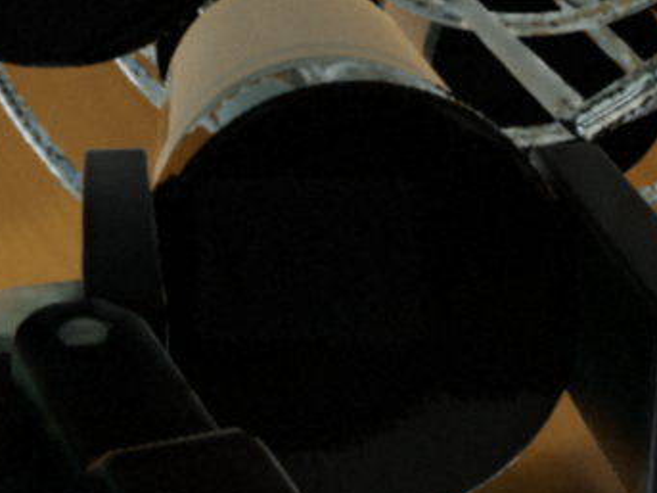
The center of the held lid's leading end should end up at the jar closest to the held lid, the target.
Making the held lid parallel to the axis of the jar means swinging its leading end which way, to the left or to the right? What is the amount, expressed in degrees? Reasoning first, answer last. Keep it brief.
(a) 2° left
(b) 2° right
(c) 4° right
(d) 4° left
Leading end at (342, 266)
10 mm back along its center line: (357, 294)
If it were straight, that would be at (352, 298)
The difference has a component of 6.7 px to the right
At about 9.71 px/mm, that's 6.7 / 9.71 = 0.7 mm
Its tail end leans asin(0.7 / 10) = 4° that way, so its leading end points to the left
Answer: c
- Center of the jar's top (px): (333, 238)
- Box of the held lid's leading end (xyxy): [138, 61, 549, 470]
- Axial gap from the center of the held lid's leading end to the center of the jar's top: 8.3 mm
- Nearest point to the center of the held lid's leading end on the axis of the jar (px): (339, 262)
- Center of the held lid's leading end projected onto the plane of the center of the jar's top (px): (336, 242)
